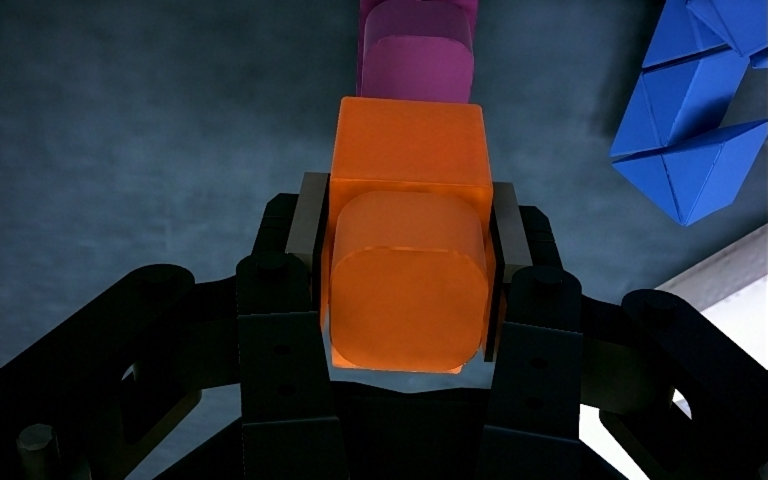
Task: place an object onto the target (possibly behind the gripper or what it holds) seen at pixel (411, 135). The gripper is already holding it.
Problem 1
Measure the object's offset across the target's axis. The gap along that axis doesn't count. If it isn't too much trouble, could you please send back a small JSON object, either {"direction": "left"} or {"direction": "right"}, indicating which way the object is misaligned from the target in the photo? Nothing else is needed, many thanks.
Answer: {"direction": "left"}

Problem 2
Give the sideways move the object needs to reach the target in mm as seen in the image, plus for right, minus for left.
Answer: +2.6 mm

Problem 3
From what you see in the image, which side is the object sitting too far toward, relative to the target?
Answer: The left

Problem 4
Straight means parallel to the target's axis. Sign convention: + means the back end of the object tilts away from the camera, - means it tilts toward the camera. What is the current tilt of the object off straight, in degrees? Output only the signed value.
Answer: -9

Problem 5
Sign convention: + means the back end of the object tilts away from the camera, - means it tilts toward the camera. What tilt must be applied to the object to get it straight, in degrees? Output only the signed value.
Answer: +9

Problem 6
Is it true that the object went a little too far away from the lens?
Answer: No

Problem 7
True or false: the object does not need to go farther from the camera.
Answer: False

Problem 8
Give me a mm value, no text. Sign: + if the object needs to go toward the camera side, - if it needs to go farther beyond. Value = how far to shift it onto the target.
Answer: -1.8
